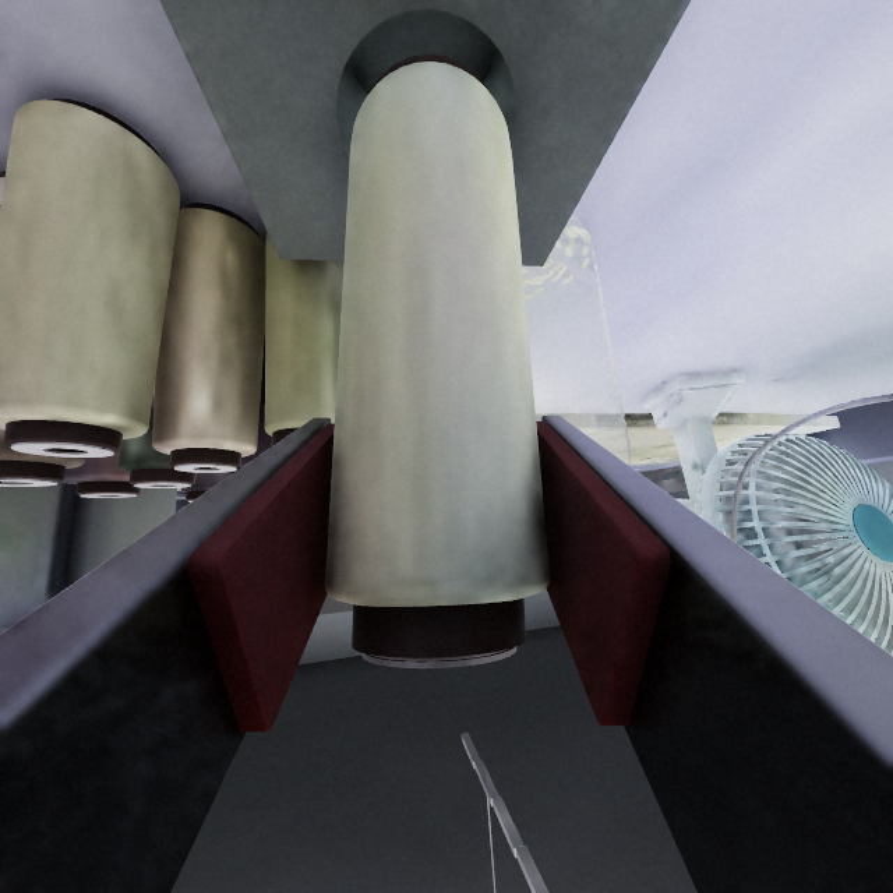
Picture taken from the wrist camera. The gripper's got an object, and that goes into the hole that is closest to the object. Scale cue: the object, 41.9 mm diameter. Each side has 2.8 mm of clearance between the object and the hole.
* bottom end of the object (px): (431, 152)
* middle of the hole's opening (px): (427, 133)
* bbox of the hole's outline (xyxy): [336, 9, 515, 207]
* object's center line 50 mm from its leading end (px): (435, 295)
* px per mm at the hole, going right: 3.7
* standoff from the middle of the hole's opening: 3.9 mm
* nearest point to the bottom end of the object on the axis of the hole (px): (428, 144)
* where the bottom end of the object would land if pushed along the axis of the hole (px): (430, 141)
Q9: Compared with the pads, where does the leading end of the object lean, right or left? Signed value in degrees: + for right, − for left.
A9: -1
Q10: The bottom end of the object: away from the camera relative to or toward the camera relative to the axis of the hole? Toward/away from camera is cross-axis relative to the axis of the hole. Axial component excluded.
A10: away
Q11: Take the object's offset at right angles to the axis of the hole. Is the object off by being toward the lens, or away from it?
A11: Away from the lens, 2.2 mm.
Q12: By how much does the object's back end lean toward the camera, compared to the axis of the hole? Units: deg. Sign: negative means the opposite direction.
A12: 9
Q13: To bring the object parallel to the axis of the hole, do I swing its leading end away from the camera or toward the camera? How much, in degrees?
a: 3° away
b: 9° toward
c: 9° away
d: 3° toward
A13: b
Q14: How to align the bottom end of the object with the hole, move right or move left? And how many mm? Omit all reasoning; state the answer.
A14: left, 0.5 mm
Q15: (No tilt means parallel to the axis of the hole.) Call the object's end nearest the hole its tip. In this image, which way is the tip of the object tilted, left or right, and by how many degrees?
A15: Right, 2 degrees
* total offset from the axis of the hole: 2.2 mm
